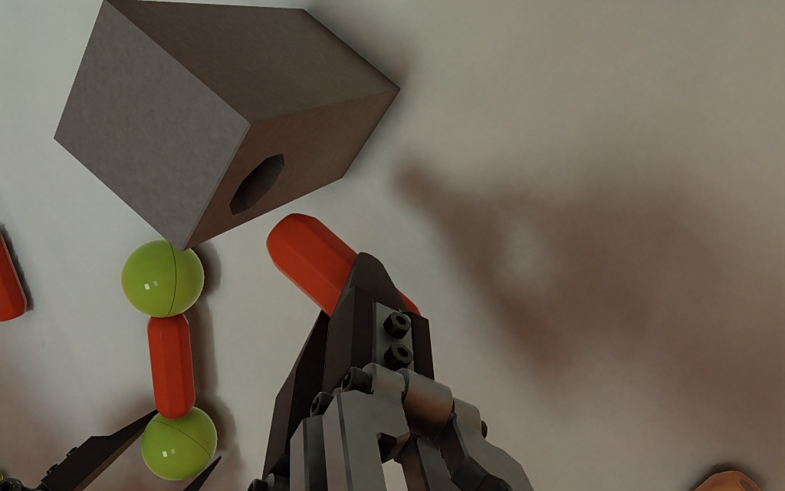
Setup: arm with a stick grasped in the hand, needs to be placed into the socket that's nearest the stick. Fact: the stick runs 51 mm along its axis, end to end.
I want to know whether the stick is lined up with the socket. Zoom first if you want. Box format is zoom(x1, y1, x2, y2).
zoom(150, 100, 370, 320)
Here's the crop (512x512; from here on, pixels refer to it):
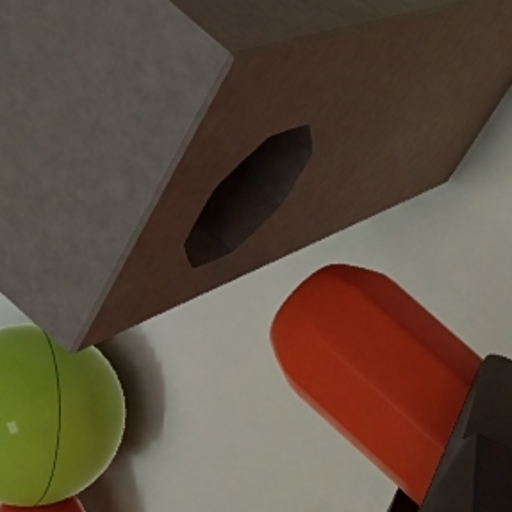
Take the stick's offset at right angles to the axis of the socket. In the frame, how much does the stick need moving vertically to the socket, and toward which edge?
5.3 mm, toward the top edge
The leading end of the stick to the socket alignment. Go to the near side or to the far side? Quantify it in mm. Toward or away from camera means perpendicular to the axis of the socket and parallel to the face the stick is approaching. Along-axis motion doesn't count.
near side, 7.4 mm
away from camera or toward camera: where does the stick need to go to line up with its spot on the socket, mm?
toward camera, 7.4 mm
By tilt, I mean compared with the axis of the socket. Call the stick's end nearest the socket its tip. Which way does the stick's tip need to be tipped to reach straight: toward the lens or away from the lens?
Toward the lens, by 4°.
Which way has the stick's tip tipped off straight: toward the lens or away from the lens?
Away from the lens, by 4°.
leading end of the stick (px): (303, 300)
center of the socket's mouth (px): (250, 196)
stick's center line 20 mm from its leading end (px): (420, 404)
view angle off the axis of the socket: 71°
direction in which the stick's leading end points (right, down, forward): [-0.75, -0.64, 0.17]
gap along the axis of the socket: 11.6 mm
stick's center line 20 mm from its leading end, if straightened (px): (423, 404)
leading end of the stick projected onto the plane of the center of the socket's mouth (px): (235, 241)
